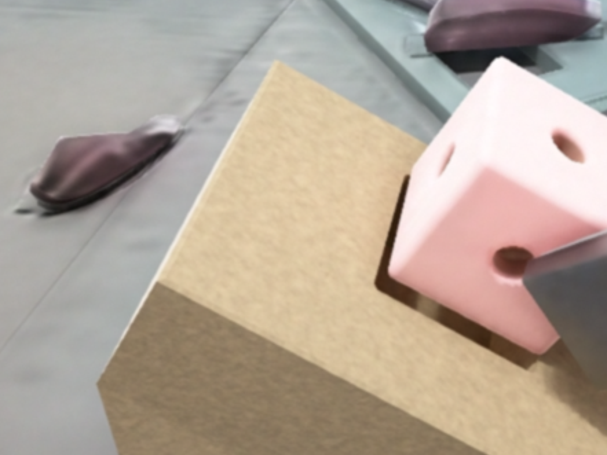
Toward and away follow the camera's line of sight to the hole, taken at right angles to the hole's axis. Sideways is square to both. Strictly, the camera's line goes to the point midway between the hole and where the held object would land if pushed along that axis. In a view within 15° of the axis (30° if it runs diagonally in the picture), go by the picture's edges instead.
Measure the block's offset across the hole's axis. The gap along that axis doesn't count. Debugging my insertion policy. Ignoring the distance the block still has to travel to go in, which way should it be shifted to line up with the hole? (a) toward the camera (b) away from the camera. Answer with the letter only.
a
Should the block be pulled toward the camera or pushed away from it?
pulled
